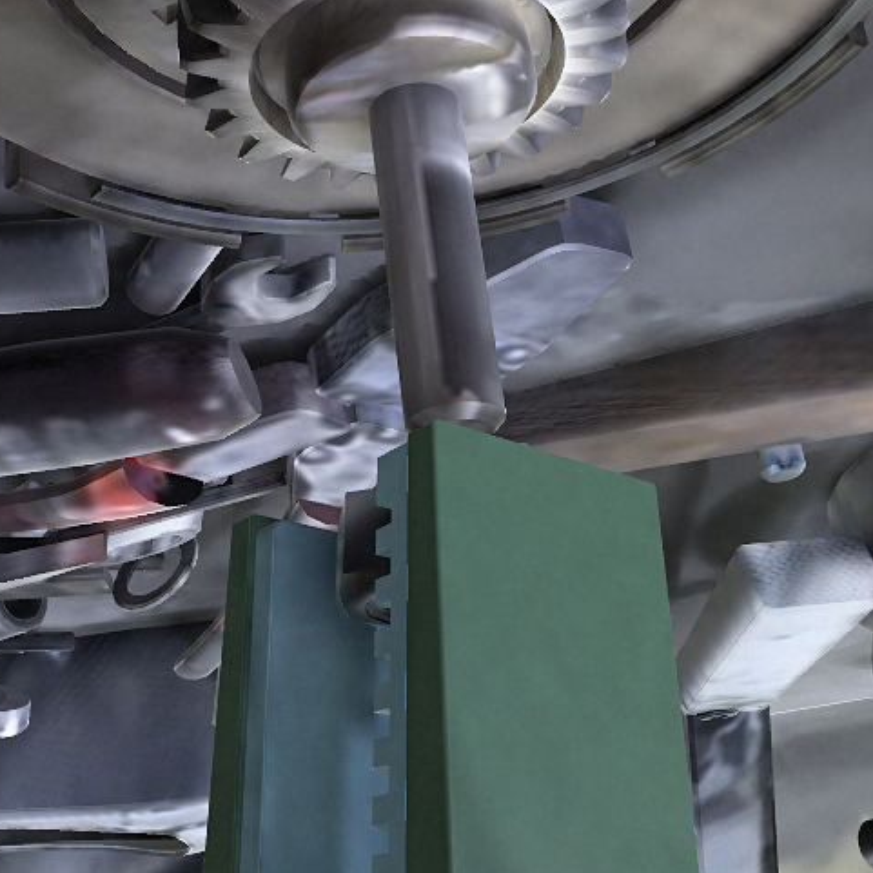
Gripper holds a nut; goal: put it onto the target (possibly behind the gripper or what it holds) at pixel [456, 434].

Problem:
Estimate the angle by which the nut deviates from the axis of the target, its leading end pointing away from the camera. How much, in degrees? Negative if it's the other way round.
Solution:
2
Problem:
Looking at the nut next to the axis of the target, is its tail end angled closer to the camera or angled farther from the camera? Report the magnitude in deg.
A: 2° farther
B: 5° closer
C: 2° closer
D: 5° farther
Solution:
C
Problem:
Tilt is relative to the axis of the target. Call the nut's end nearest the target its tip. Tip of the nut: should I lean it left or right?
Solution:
Left.
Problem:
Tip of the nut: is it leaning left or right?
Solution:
Right.
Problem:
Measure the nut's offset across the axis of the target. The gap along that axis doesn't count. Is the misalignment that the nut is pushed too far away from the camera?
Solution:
Yes
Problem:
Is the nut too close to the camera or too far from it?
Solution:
Too far
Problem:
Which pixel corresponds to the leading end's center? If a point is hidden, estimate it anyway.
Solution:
(437, 516)
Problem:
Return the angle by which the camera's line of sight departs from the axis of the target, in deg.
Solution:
69
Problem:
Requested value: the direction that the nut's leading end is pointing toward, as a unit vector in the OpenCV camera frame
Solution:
[0.00, -0.91, 0.42]
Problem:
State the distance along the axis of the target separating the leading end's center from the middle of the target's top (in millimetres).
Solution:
6.9
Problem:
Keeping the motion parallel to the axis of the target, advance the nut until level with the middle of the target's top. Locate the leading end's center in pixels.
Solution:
(428, 443)
